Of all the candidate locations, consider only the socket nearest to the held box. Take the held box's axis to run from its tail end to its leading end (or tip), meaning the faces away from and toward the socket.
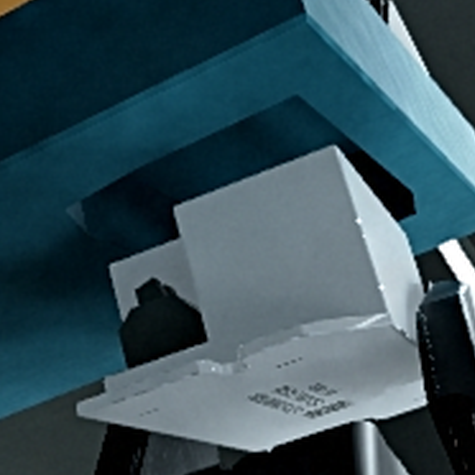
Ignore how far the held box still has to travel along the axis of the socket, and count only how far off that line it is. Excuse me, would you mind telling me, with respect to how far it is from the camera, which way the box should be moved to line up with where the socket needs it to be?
Nearer the camera
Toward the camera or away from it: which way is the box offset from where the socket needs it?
Away
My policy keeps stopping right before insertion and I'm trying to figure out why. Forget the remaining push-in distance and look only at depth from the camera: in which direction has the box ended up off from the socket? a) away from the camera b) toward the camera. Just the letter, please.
a
